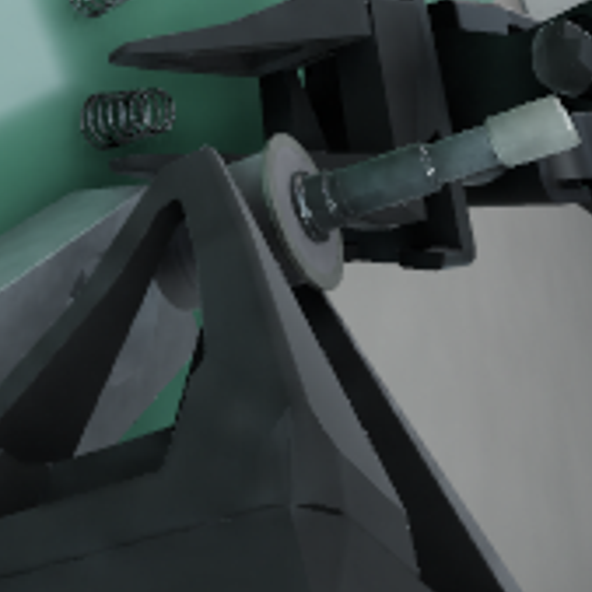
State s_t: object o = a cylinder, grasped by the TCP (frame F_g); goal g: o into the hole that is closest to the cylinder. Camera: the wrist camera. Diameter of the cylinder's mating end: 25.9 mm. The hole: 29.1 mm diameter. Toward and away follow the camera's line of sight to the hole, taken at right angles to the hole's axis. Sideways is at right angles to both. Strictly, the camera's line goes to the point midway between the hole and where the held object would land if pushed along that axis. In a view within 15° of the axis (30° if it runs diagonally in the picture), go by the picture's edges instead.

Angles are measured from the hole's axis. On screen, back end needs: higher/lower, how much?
Lower, 14°
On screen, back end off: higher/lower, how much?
Higher, 14°
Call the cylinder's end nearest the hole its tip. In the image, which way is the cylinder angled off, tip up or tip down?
Tip down
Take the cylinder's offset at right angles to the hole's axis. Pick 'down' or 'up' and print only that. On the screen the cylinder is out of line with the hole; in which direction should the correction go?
down
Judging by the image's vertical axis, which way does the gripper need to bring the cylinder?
Down
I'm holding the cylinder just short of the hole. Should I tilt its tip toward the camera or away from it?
Away from the camera.
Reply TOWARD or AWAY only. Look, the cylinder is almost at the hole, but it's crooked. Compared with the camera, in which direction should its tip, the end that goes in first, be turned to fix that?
AWAY
